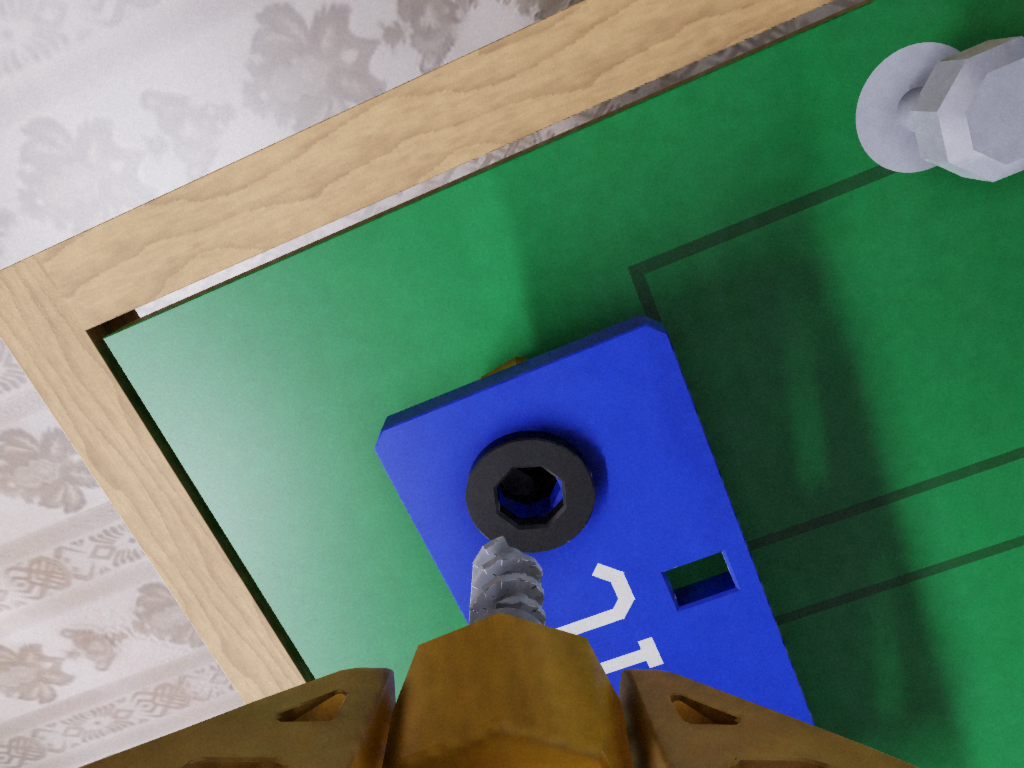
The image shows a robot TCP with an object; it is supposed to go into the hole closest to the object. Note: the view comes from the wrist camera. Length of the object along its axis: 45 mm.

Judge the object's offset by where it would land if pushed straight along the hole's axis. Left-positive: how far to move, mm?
-3.8 mm
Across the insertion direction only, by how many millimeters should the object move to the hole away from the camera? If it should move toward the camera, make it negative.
+5.0 mm
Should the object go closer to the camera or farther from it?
Farther
